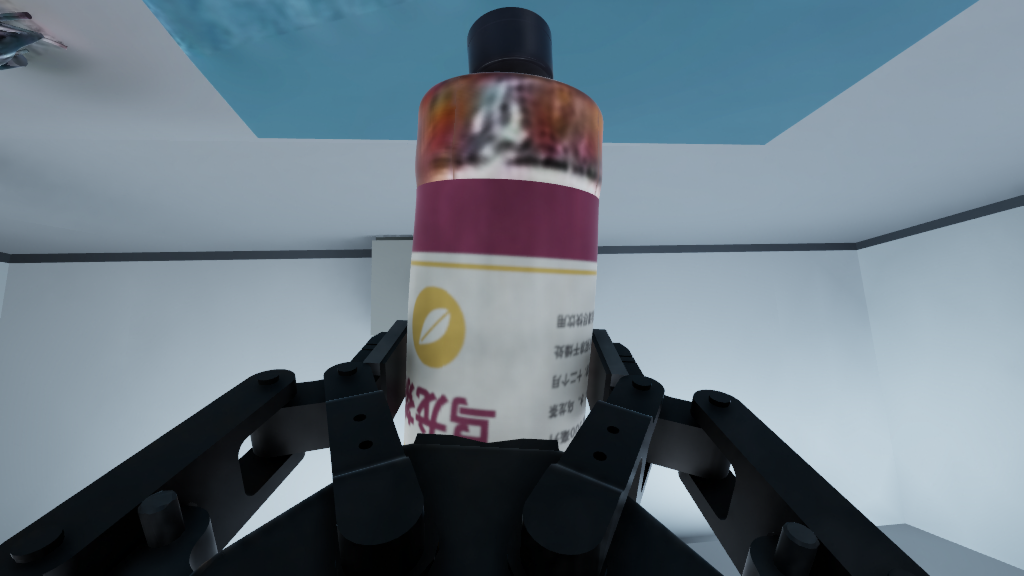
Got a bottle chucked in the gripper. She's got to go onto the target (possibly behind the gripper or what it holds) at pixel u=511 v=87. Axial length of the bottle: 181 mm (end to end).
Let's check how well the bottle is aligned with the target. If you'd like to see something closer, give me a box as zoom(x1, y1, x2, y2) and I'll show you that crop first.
zoom(170, 0, 690, 520)
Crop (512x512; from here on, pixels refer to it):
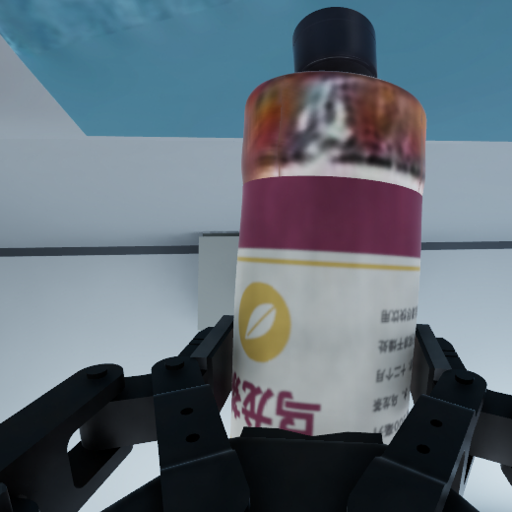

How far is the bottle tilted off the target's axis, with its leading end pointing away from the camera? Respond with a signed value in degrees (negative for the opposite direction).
-12

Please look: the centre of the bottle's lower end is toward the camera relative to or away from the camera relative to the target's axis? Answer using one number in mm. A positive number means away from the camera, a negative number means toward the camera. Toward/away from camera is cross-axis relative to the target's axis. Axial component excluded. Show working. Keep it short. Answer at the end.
Leading end at (336, 106), target at (336, 86)
Gap along the axis ≈ 10.1 mm
Pushed straight on, it lands at (335, 80)
Its miss has a component of 5.5 px toward the camera
Scale that way ≈ 1.81 px/mm
Offset = 5.5 / 1.81 = 3.0 mm
Answer: -3.0

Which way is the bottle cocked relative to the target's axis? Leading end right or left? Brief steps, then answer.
Leading end at (336, 106)
50 mm back along its center line: (328, 248)
If it were straight, that would be at (342, 243)
The difference has a component of 14.5 px left
At about 2.87 px/mm, that's 14.5 / 2.87 = 5.1 mm
Its back end leans asin(5.1 / 50) = 6° that way, so its leading end points right
Answer: Right

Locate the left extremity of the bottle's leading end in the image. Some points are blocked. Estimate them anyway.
(253, 102)

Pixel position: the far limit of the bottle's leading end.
(339, 133)

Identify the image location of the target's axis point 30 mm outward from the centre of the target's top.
(339, 163)

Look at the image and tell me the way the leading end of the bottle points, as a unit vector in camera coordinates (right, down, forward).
[0.06, -1.00, -0.06]
